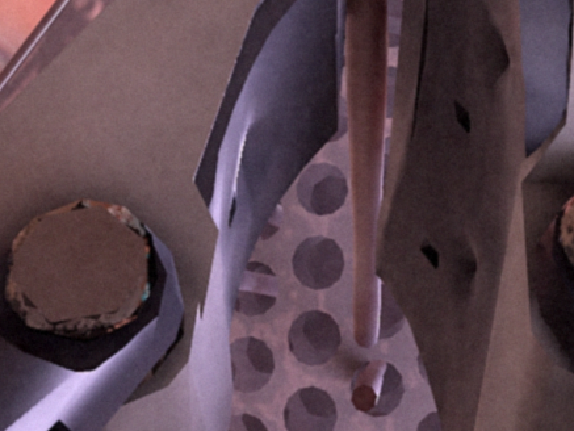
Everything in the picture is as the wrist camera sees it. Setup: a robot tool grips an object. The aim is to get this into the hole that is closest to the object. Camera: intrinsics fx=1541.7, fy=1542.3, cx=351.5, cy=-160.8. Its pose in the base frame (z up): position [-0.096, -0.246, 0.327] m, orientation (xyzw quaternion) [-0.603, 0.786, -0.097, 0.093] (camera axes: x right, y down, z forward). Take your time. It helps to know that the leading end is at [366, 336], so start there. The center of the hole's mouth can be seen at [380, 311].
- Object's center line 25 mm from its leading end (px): [366, 277]
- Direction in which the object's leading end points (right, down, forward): [0.01, 0.55, 0.83]
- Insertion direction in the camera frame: [0.03, 0.26, 0.96]
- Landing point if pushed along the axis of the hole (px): [369, 328]
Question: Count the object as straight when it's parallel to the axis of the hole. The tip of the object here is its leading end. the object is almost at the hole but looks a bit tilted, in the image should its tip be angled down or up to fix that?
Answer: its tip should be angled up.
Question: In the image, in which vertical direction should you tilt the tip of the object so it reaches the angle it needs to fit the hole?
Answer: Up
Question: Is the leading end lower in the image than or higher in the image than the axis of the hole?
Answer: Lower
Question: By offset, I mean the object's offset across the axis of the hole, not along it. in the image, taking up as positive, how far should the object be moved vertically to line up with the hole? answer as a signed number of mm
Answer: +2 mm
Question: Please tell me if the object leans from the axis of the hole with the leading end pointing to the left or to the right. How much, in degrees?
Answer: 1 degree left
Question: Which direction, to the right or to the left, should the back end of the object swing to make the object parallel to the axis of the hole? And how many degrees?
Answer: 1 degree left
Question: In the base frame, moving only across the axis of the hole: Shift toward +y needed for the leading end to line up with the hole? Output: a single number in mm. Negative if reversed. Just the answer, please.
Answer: -2
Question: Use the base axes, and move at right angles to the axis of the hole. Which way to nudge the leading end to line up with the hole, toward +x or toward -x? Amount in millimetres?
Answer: 2 mm +x
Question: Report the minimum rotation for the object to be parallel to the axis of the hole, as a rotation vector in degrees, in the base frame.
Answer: [-6, -17, 0]
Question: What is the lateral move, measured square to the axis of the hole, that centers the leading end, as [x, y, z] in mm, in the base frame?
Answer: [1.9, -2.2, 0.0]
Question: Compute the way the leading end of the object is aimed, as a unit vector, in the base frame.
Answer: [-0.30, 0.10, -0.95]
